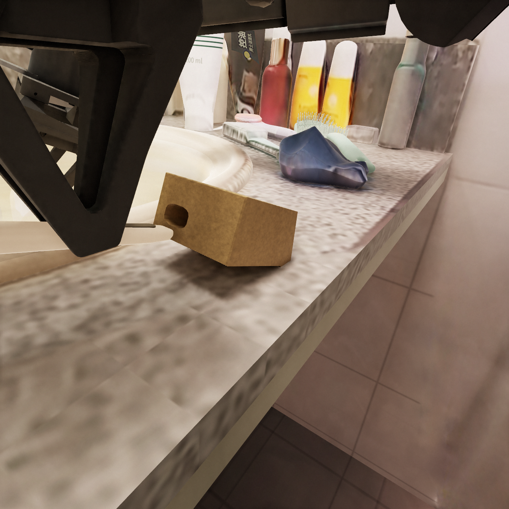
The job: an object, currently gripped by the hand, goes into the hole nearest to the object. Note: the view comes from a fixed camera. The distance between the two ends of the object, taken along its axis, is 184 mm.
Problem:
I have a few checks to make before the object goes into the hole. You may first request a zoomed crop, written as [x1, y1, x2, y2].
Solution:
[110, 190, 210, 290]
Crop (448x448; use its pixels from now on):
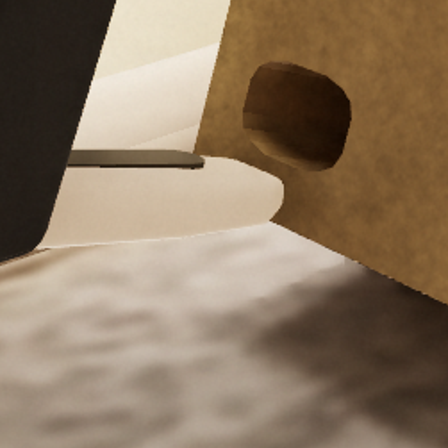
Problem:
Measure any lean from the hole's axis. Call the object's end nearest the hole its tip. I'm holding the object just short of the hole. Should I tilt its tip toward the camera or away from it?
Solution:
Away from the camera.
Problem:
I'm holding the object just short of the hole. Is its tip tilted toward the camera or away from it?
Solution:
Toward the camera.
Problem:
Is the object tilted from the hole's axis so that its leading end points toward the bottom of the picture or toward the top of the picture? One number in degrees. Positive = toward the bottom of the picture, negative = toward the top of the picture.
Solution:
-7
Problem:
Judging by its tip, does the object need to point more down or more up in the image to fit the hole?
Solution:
down
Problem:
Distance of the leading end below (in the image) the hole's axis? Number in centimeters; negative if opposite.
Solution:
+0.73
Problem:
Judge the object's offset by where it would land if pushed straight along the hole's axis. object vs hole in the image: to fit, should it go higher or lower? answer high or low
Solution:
high
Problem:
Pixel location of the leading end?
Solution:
[270, 190]
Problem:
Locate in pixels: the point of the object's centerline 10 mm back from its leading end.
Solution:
[176, 193]
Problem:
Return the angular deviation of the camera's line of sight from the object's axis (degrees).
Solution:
54
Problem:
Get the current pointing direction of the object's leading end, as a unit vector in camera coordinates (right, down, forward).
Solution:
[0.64, -0.08, 0.76]
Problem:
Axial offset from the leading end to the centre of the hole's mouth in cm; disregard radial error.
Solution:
0.25 cm
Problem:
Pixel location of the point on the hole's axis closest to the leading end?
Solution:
[275, 112]
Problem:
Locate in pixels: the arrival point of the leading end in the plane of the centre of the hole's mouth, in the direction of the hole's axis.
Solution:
[290, 192]
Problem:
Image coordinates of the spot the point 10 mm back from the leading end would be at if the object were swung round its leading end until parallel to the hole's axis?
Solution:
[183, 181]
